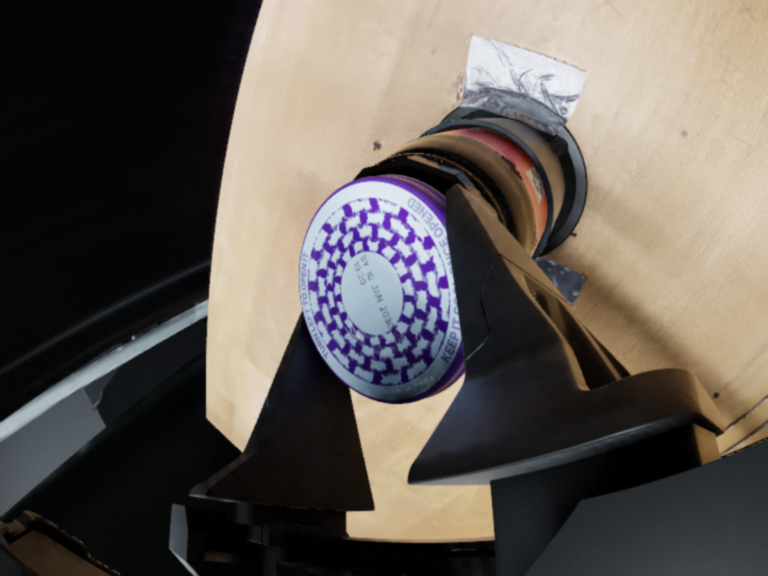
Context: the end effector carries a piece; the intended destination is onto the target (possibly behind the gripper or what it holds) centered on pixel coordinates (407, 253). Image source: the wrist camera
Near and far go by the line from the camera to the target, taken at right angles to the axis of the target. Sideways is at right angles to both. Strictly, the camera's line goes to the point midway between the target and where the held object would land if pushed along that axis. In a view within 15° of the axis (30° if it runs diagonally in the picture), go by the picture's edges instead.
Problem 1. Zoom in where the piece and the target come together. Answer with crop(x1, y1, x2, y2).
crop(220, 20, 660, 460)
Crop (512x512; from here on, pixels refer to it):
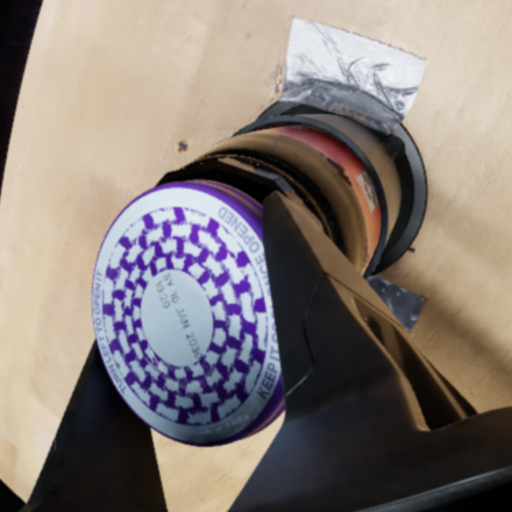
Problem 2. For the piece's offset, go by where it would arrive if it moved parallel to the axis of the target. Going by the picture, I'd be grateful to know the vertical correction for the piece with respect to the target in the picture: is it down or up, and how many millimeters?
Up, 4 mm
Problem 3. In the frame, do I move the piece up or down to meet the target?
up
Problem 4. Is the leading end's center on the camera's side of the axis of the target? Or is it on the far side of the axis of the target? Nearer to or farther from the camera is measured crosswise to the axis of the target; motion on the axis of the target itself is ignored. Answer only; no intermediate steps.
far side
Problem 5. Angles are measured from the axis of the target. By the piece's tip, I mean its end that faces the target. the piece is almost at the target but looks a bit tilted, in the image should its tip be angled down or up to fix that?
its tip should be angled up.
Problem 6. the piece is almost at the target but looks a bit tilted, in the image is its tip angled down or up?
its tip is angled down.
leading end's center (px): (192, 314)
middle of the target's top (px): (218, 271)
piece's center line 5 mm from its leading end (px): (179, 317)
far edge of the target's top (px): (156, 323)
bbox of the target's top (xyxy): [129, 161, 326, 366]
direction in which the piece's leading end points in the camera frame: [0.65, -0.13, 0.75]
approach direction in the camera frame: [0.49, -0.41, 0.77]
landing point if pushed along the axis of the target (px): (217, 293)
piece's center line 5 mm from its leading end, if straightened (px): (182, 323)
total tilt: 19°
